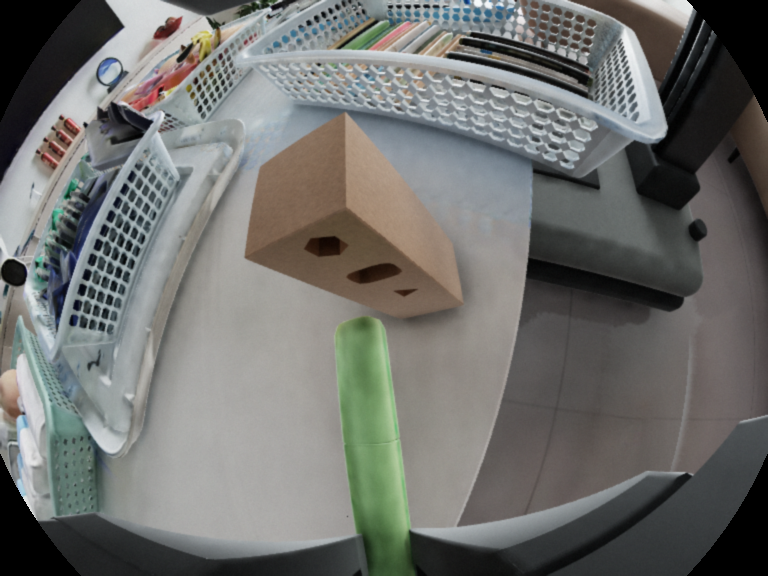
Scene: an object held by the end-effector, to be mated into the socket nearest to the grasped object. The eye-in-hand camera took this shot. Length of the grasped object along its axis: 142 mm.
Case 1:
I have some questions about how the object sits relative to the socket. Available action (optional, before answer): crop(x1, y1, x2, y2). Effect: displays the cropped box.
crop(180, 216, 540, 576)
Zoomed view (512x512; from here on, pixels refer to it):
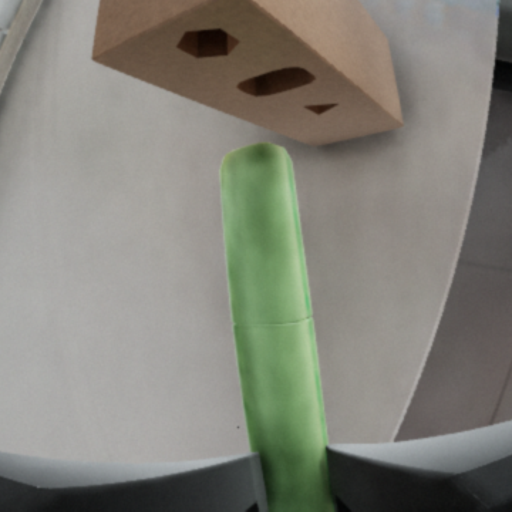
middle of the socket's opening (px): (275, 82)
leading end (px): (253, 148)
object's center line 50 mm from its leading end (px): (278, 375)
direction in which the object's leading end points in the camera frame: [-0.11, -0.92, 0.38]
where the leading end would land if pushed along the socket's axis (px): (249, 84)
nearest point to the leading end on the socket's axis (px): (280, 147)
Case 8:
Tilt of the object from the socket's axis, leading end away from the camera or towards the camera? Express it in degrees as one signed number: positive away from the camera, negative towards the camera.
2.9
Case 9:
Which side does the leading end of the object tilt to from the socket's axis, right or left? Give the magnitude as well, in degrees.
left, 1.6°
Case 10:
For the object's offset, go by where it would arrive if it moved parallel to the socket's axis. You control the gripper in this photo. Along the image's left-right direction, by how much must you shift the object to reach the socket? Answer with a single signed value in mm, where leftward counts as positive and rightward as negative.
-6 mm
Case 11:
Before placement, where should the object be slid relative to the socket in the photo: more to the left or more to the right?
It should be slid more to the right.
